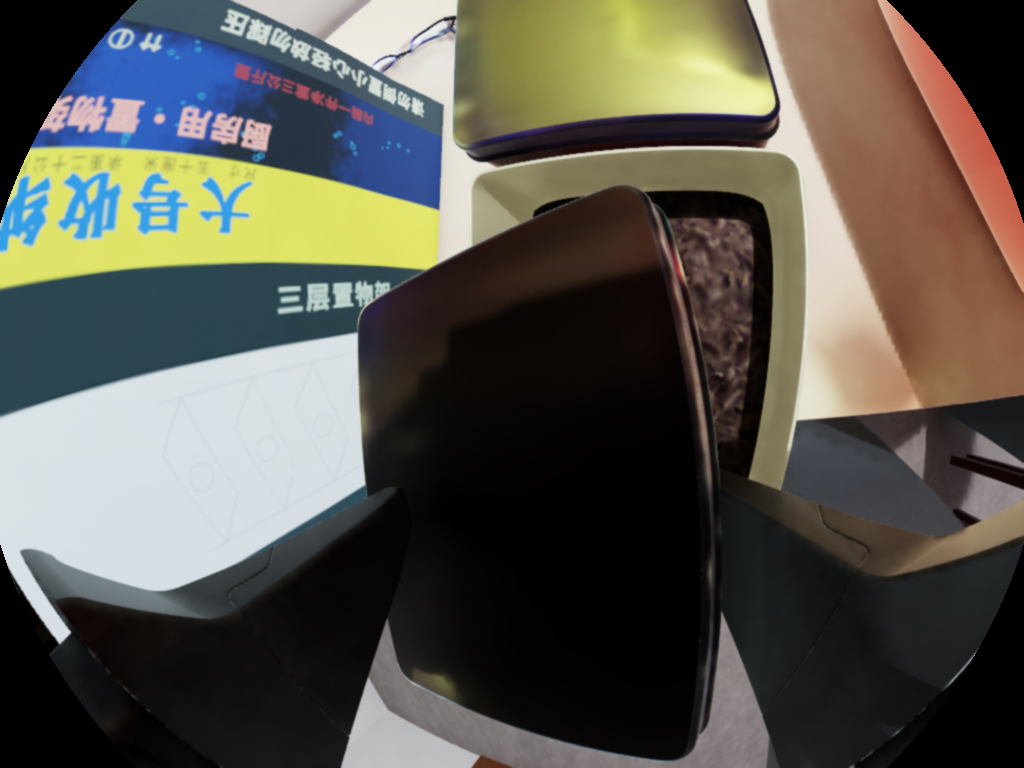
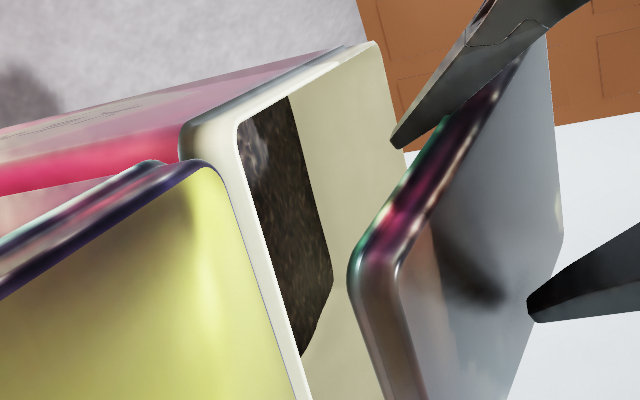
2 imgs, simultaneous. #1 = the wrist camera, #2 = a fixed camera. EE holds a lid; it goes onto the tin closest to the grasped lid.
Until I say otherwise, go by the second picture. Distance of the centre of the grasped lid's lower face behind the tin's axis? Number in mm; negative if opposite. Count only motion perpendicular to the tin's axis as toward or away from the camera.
+30.7
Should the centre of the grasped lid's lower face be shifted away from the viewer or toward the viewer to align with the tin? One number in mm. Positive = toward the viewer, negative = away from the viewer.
+30.7
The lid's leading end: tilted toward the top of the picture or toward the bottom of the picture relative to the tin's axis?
up
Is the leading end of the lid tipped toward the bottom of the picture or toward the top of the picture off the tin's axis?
up
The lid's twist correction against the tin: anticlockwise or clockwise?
The twist correction is clockwise.
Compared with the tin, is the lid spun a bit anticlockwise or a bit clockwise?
anticlockwise
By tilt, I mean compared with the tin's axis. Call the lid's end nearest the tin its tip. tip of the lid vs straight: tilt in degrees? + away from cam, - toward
+11.7°
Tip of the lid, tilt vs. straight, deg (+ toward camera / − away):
-11.7°
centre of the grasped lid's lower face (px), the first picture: (512, 506)
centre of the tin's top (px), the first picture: (623, 390)
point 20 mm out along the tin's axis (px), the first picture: (604, 413)
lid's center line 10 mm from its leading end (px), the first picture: (486, 515)
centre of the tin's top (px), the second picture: (366, 227)
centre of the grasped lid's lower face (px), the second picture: (471, 247)
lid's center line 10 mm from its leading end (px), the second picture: (503, 250)
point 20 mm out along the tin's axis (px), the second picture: (439, 218)
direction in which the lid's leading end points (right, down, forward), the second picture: [-0.84, -0.07, 0.54]
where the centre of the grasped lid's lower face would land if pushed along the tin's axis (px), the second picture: (399, 255)
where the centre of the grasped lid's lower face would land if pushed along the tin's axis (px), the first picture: (549, 468)
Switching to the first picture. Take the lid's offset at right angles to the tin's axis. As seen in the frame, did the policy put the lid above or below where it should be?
Below
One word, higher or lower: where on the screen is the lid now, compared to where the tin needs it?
lower
